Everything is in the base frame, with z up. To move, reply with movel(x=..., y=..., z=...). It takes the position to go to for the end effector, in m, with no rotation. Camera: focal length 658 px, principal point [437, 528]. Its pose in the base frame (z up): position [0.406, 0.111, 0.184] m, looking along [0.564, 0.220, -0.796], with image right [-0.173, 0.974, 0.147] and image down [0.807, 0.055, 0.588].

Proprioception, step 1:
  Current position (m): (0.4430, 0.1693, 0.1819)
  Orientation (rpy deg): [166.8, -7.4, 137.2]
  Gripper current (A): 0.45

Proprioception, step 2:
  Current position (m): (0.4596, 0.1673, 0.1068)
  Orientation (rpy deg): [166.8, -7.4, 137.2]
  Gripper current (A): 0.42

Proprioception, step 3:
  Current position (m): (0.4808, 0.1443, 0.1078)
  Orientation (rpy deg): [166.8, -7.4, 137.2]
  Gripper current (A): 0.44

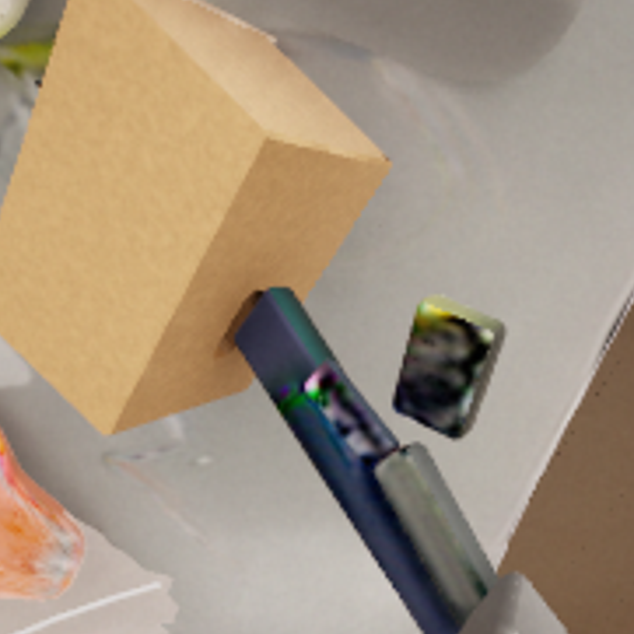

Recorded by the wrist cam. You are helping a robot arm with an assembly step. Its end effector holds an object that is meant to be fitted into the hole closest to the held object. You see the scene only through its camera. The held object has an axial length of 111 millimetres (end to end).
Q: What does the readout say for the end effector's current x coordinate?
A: 0.4808
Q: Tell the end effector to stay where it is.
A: movel(x=0.4808, y=0.1443, z=0.1078)
